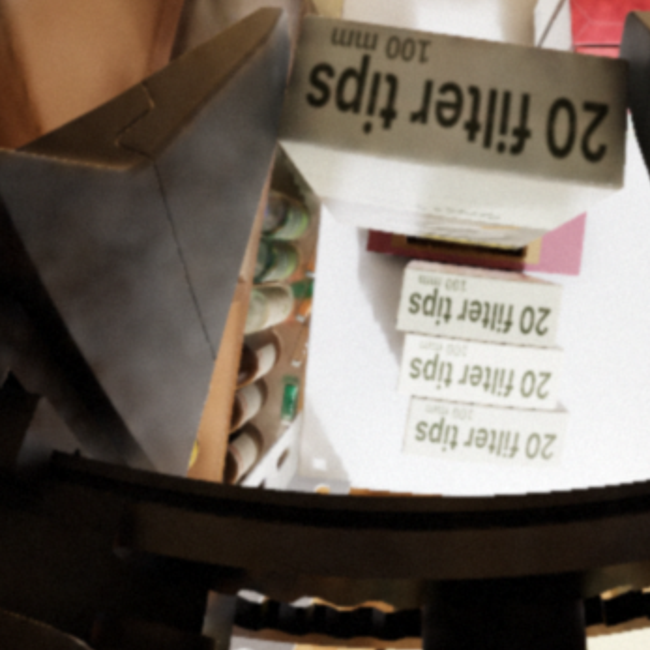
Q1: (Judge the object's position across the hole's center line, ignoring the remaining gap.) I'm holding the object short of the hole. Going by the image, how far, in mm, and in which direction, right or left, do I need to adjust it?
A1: 17 mm, right

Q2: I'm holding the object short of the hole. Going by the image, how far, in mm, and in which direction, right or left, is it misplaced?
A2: 17 mm, left

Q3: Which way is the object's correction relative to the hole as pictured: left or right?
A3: Right

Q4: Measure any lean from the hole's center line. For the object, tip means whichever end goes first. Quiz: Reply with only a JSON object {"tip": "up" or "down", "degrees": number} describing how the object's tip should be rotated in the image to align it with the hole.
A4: {"tip": "up", "degrees": 5}

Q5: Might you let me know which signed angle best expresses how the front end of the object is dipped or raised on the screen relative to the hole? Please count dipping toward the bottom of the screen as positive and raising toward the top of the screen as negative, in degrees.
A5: +5°

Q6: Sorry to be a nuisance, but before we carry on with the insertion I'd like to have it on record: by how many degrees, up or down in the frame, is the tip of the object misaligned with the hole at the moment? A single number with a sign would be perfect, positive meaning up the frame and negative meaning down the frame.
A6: -5°

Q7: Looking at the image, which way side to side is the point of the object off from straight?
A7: Left

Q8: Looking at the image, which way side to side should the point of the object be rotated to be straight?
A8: Right

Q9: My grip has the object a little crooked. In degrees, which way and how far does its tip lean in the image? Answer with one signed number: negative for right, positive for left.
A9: 2°

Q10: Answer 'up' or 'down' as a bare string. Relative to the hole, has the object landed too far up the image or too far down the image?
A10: up

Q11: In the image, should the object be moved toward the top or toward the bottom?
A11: Bottom
